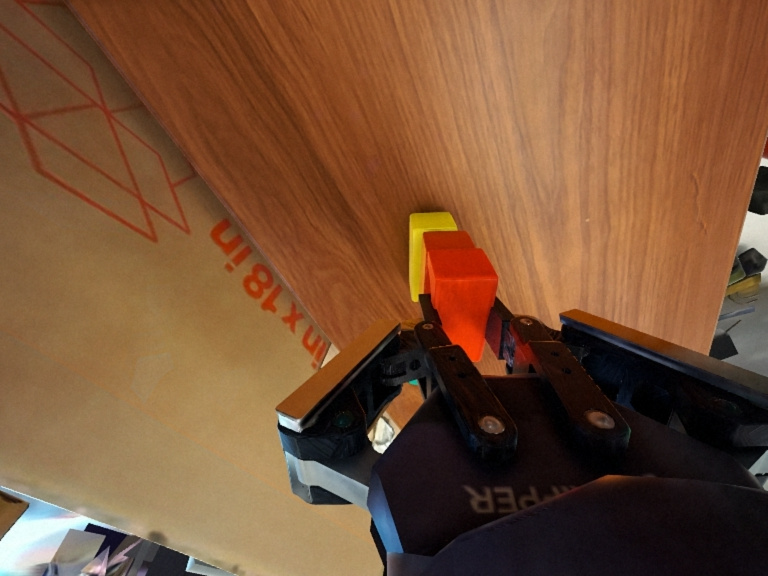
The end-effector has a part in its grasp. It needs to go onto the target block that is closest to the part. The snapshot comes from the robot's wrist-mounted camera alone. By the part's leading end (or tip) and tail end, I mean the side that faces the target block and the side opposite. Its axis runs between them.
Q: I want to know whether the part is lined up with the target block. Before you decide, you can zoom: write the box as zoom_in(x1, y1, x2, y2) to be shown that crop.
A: zoom_in(350, 160, 540, 350)
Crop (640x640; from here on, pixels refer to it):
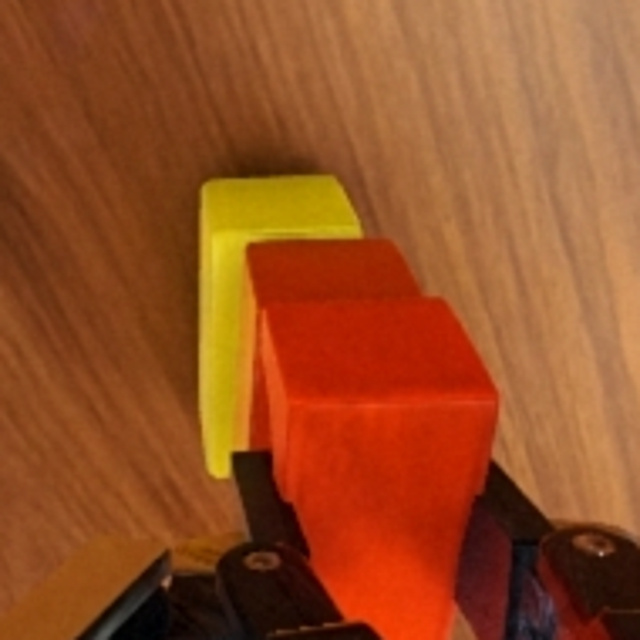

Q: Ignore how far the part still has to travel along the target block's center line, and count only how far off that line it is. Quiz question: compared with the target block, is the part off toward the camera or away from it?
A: Toward it

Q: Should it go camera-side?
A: No.

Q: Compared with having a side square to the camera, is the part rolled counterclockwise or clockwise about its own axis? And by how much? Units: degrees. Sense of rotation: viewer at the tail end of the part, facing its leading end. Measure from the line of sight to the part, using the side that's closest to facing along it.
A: clockwise, 17°
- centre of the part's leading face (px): (338,444)
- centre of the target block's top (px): (326,450)
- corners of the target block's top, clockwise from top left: (254,306), (432,302), (386,569), (240,572)
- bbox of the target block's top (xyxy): [240, 302, 432, 572]
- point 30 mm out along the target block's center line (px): (358,563)
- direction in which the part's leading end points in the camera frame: [0.00, -0.59, 0.81]
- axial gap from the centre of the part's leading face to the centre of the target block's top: 3.6 mm
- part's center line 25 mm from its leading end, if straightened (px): (366,538)
